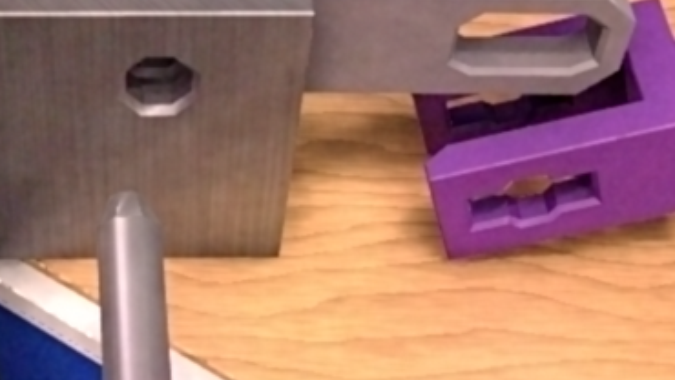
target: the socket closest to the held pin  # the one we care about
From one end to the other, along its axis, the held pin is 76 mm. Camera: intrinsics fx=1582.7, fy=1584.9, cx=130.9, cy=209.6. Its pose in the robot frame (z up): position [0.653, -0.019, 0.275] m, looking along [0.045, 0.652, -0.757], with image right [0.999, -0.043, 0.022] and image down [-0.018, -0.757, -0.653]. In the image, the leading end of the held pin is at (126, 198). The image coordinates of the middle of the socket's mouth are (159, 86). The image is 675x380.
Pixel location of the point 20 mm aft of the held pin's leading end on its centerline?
(134, 341)

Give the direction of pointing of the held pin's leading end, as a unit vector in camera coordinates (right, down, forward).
[-0.05, -0.86, 0.51]

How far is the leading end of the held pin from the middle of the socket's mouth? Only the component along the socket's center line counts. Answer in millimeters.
23 mm

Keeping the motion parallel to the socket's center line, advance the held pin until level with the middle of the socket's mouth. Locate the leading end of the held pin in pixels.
(123, 71)

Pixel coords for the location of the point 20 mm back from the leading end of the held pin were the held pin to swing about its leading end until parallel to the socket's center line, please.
(129, 326)

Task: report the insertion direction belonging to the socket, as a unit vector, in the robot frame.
[0.02, 1.00, 0.01]

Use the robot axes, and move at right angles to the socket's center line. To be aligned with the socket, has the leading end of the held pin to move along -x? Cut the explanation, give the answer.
No

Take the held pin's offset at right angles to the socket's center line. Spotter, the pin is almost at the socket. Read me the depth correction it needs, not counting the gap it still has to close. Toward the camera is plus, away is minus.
-3 mm

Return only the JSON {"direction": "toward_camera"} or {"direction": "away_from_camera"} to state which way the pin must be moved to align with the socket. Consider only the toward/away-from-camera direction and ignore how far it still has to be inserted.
{"direction": "away_from_camera"}

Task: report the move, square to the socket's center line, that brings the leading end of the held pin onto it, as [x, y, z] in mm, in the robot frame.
[5.0, -0.1, -2.8]

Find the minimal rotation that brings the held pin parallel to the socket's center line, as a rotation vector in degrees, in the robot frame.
[-10, 0, -2]

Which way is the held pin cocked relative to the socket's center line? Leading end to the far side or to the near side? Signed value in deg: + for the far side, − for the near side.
-10

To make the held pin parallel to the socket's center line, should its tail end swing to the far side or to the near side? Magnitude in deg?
Near side, 10°

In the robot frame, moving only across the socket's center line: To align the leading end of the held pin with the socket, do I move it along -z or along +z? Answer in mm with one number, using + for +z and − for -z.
-3

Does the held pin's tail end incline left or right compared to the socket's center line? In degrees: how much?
Right, 1°

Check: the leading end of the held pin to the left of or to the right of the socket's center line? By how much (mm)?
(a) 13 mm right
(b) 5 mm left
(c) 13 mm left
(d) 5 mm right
b

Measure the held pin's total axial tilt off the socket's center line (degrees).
10°
